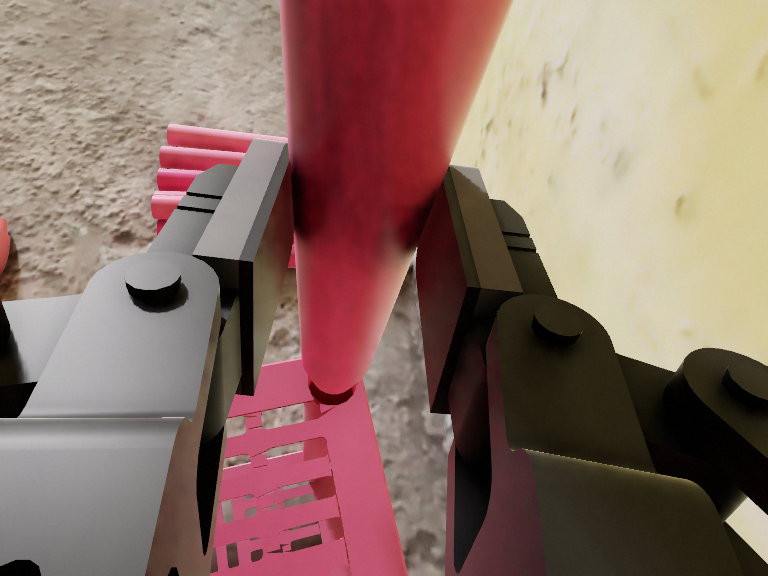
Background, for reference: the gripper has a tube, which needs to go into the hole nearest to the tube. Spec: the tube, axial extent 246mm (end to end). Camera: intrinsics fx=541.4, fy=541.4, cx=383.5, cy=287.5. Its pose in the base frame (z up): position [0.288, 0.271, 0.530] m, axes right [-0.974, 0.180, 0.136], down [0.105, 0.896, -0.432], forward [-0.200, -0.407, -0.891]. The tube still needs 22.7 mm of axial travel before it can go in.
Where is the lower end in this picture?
[334, 371]
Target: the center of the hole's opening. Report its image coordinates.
[332, 381]
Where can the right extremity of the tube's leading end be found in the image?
[356, 375]
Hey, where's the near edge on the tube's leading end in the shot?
[330, 394]
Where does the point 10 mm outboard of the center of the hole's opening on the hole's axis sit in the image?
[333, 374]
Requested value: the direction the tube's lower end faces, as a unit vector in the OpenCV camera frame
[-0.12, 0.39, 0.91]
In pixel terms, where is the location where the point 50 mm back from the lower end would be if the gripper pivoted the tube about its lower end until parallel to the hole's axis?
[342, 324]
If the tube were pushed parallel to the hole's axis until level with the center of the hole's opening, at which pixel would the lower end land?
[331, 387]
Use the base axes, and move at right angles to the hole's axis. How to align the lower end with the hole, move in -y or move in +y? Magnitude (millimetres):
-y, 2.6 mm
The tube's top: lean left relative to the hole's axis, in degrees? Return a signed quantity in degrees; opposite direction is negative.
0
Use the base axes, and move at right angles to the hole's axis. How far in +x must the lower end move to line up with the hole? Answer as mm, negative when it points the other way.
-1.0
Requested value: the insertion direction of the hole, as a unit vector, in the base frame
[0.00, 0.00, -1.00]
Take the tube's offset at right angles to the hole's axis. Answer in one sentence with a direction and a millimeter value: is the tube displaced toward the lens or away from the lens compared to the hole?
It is displaced 2.8 mm toward the lens.
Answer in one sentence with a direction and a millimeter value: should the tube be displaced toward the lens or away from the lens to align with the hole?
It should be displaced 2.8 mm away from the lens.
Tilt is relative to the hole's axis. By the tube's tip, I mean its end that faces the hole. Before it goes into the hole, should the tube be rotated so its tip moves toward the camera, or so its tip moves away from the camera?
It should be rotated so its tip moves toward the camera.
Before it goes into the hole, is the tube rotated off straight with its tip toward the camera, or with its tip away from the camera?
It's rotated with its tip away from the camera.
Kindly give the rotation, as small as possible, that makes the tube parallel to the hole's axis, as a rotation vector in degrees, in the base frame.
[3, -1, 0]
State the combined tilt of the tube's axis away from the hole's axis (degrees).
3 degrees
